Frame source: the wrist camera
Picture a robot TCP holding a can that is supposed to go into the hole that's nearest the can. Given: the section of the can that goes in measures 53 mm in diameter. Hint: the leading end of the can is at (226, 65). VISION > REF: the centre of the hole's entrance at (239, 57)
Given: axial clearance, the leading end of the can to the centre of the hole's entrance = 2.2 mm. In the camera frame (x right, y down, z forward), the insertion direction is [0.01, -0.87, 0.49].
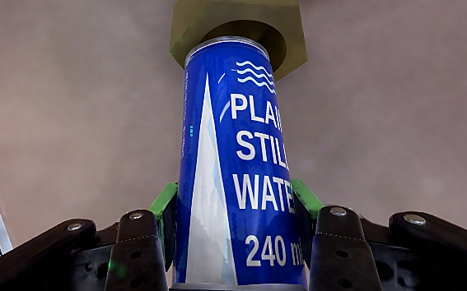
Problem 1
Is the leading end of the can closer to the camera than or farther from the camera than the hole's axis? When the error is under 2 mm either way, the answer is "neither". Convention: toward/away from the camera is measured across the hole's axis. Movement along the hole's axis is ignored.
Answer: farther

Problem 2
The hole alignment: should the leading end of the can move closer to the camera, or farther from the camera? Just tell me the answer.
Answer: closer

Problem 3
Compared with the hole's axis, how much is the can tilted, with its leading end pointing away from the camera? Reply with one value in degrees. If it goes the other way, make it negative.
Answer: 0

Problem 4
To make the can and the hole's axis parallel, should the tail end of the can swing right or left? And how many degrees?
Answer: 0 deg

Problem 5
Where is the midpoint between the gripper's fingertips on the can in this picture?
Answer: (233, 200)

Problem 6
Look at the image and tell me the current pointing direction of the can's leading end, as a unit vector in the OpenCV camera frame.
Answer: [0.00, -0.87, 0.49]

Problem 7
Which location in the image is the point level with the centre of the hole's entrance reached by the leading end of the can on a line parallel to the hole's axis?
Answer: (226, 63)

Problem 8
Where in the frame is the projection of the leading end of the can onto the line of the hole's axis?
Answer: (240, 60)
